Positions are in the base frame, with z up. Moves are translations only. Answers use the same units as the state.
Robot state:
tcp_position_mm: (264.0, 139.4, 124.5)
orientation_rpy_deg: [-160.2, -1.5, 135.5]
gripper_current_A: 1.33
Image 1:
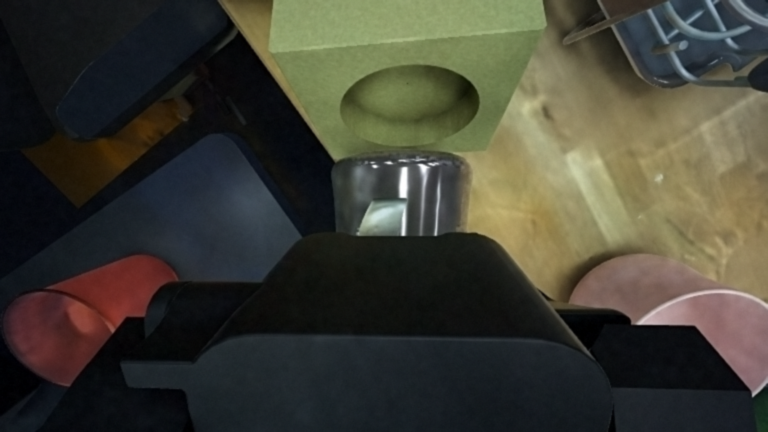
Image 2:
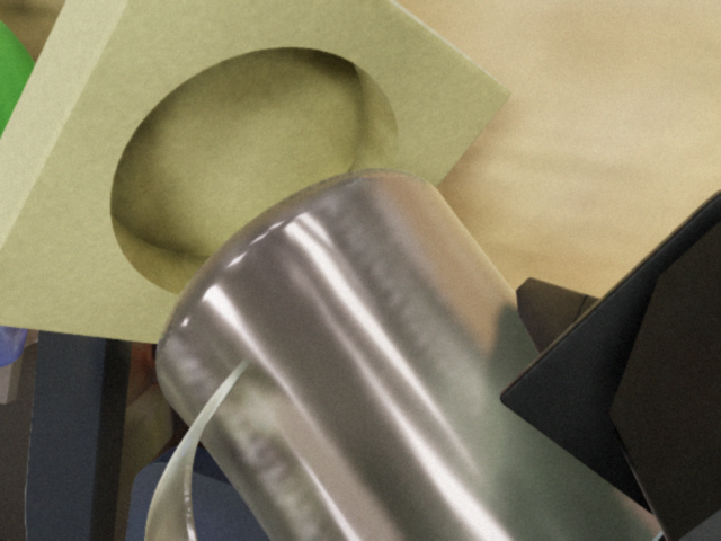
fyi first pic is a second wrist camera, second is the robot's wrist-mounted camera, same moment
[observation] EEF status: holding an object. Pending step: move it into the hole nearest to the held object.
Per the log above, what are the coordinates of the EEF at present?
(264.0, 139.4, 124.5)
